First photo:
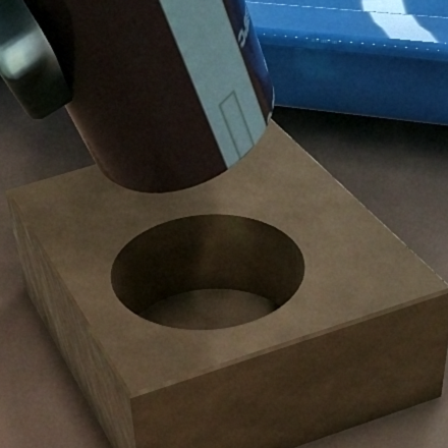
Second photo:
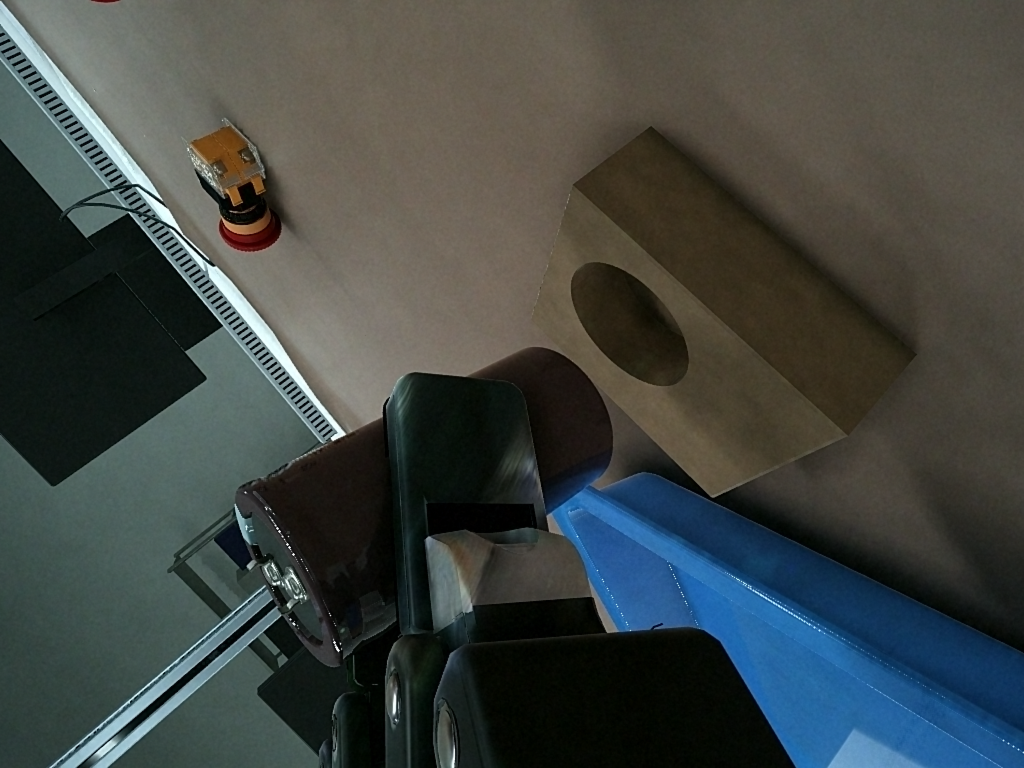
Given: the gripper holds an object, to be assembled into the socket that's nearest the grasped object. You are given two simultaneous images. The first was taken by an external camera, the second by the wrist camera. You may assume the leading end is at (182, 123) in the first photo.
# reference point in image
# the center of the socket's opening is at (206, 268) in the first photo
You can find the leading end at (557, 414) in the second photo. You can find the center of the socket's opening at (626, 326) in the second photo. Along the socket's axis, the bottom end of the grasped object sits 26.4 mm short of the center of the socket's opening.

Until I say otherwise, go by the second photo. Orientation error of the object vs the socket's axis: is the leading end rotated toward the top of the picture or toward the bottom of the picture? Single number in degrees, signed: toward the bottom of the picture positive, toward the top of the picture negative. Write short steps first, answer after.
Leading end at (557, 414)
50 mm back along its center line: (342, 543)
If it were straight, that would be at (362, 592)
The difference has a component of 48.2 px toward the top of the picture
At about 5.97 px/mm, that's 48.2 / 5.97 = 8.1 mm
Its back end leans asin(8.1 / 50) = 9° that way, so its leading end points toward the bottom of the picture
So: 9
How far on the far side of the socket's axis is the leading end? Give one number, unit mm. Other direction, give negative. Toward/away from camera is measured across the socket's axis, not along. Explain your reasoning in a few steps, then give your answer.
The second photo: leading end at (557, 414), socket at (626, 326)
The first photo: leading end at (182, 123), socket at (206, 268)
Let g be the gap along the axis, d the offset away from the second photo's camera, and s the offset downward in the second photo
s ≈ 4.1 mm
In the second photo it looks 22.0 mm out along the axis: 0.87 g + 0.5 d - 0.01 s = 22.0
In the first photo it looks -2.6 mm across the axis (right is positive): 0.96 d - 0.26 s = -2.6
Solving: g = 26.3 mm, d = -1.6 mm
So: -1.6
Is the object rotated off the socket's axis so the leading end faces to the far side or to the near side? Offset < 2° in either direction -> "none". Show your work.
If it were straight, the object would be seen about 70° from end-on
It's seen about 52° from end-on
Its back end leans 70 - 52 = 18° to the near side, so its leading end points to the far side
So: Far side
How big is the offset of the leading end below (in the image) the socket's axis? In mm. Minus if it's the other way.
4.1
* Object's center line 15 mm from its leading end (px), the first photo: (152, 53)
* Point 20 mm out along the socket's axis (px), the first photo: (201, 168)
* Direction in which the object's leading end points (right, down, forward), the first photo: [0.38, 0.52, 0.76]
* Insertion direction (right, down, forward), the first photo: [0.13, 0.74, 0.67]
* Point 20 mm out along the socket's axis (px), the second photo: (563, 382)
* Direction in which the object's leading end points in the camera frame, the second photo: [0.72, -0.38, 0.58]
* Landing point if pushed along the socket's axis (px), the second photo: (641, 338)
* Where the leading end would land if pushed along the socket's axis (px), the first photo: (191, 257)
